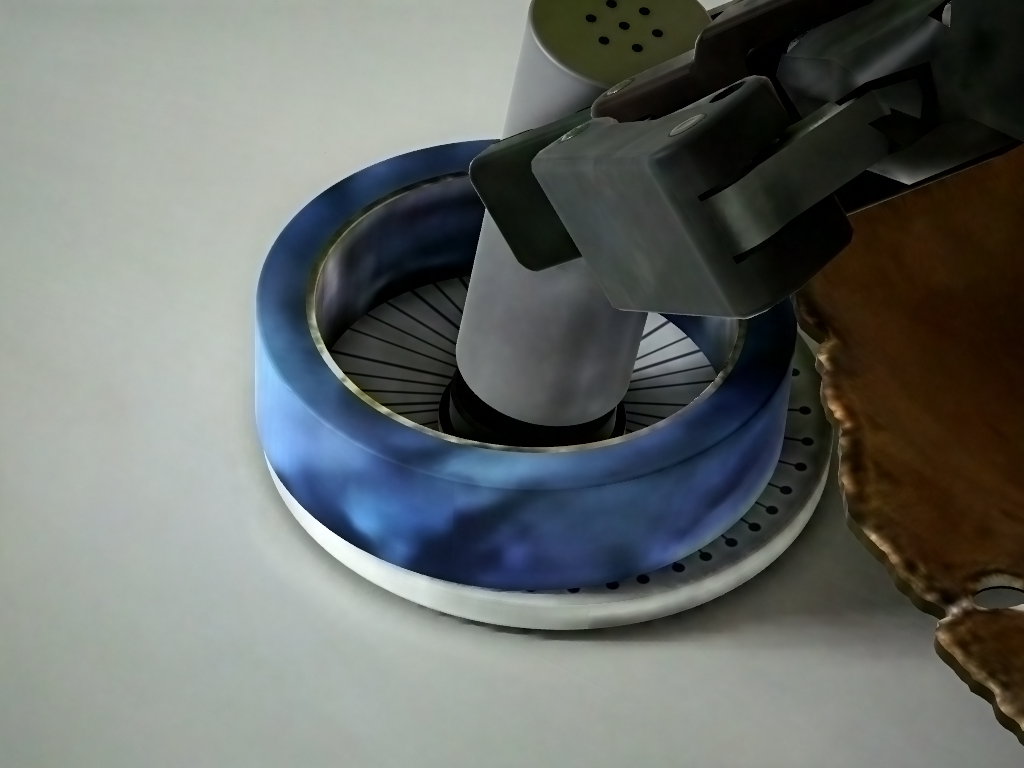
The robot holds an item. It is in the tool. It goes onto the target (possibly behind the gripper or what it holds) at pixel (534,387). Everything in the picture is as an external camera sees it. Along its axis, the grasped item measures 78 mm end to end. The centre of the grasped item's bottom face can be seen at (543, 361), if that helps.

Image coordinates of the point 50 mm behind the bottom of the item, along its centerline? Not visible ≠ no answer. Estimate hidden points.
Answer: (593, 153)
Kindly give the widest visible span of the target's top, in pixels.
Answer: 167 px
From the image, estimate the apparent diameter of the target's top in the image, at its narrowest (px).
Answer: 110 px
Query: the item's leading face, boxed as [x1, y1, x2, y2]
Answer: [455, 298, 630, 425]
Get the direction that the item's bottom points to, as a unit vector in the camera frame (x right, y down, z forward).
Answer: [-0.16, 0.69, 0.71]
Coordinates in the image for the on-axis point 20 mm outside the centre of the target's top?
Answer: (540, 300)
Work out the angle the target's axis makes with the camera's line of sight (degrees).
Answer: 48°
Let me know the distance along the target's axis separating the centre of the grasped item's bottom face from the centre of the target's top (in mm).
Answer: 3.2 mm
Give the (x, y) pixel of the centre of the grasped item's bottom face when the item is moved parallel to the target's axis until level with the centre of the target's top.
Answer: (542, 374)
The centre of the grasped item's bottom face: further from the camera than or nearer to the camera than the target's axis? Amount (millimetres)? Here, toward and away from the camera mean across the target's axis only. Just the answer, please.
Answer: Further, 3.5 mm
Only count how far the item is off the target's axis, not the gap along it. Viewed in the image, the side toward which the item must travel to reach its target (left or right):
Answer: Left
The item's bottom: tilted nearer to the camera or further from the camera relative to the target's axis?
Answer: Further
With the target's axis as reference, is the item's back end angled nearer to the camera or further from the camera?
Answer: Nearer
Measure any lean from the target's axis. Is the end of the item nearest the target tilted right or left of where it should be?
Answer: left
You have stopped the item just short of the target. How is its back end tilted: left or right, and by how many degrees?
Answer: Right, 7°
